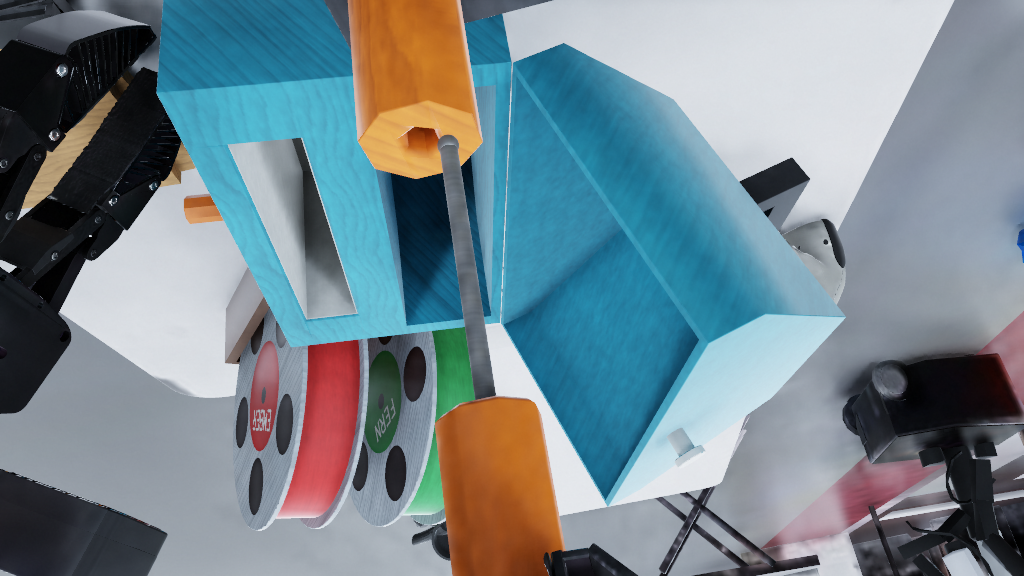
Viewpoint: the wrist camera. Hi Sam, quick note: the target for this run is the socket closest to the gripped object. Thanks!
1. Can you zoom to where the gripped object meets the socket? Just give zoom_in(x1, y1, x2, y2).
zoom_in(180, 0, 600, 420)
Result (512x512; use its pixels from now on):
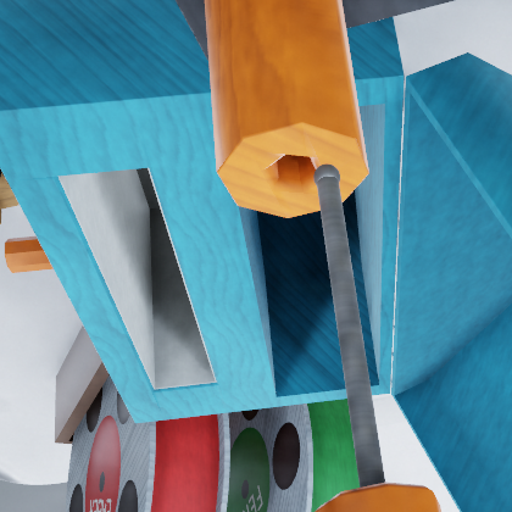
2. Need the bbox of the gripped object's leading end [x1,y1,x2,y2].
[312, 158, 338, 174]
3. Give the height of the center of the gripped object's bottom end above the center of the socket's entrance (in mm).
12 mm
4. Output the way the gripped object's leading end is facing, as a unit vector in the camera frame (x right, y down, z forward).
[-0.15, -0.88, 0.45]
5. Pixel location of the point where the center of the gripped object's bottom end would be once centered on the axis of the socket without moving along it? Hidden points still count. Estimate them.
(302, 237)
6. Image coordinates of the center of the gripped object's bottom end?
(325, 166)
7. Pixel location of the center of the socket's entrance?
(294, 174)
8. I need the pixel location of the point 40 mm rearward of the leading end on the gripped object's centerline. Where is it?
(365, 437)
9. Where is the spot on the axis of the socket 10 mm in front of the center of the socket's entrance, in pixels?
(300, 227)
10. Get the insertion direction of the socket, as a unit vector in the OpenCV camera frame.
[-0.14, -0.88, 0.45]
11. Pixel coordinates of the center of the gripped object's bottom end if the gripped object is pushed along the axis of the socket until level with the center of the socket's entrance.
(316, 99)
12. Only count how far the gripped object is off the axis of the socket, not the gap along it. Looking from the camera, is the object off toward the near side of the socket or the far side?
Near side
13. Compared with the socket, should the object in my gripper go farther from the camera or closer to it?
It should go farther from the camera.
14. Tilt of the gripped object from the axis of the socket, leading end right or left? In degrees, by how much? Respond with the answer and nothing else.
Left, 1 degree
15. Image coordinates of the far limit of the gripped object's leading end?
(326, 174)
